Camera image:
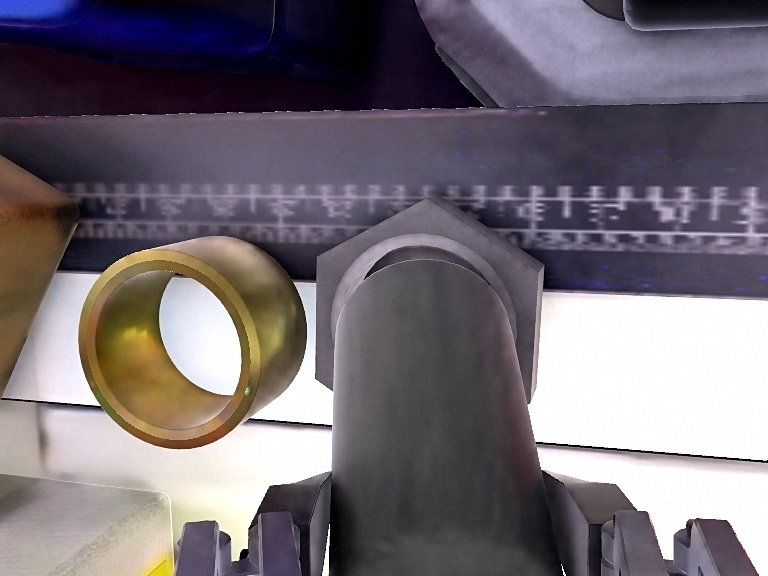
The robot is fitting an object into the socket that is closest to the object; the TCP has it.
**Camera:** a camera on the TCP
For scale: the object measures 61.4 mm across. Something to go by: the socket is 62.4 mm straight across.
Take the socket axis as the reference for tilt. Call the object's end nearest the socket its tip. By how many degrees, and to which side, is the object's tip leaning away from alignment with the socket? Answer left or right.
16 degrees, left
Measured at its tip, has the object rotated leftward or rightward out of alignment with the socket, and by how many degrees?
Leftward, 16°
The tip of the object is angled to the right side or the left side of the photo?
It is angled to the left side.
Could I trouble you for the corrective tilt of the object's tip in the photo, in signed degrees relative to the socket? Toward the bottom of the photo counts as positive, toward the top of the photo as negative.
+17°
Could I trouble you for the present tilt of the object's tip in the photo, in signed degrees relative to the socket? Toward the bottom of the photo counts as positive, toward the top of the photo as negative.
-17°
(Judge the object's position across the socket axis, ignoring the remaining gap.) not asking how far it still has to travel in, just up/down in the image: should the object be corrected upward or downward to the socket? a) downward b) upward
a
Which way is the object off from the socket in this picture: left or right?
right
